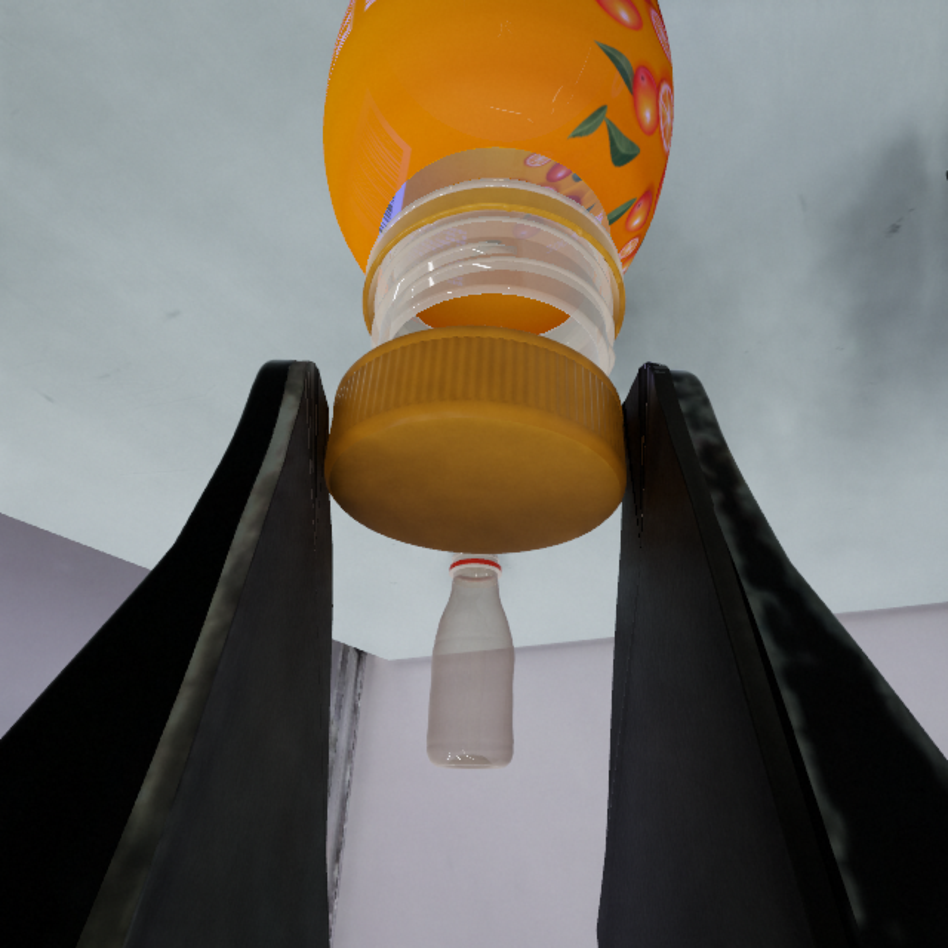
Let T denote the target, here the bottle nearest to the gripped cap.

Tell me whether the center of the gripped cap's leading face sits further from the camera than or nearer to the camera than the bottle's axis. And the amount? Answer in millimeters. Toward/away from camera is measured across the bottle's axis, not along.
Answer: Further, 2 mm
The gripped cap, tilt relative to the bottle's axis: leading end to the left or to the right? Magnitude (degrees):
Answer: Right, 1.0°
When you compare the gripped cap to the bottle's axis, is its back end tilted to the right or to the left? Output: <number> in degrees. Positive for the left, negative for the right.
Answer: +1.0
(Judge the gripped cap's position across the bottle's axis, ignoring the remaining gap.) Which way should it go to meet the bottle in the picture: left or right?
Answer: Right
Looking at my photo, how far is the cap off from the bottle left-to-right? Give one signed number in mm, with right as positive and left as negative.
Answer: -2 mm
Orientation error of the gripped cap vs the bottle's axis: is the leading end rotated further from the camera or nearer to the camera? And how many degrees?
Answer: Nearer, 0.9°
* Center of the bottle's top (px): (492, 377)
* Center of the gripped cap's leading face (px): (477, 426)
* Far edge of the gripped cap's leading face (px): (477, 492)
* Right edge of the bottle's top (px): (609, 379)
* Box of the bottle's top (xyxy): [375, 286, 609, 441]
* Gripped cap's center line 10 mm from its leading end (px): (474, 488)
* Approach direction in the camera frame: [0.02, -0.86, 0.51]
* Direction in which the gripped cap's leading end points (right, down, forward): [0.04, -0.87, 0.50]
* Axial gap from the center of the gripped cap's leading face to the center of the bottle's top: 7 mm
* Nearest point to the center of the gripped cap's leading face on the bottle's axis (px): (491, 417)
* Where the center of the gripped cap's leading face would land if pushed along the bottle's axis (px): (478, 386)
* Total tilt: 1.4°
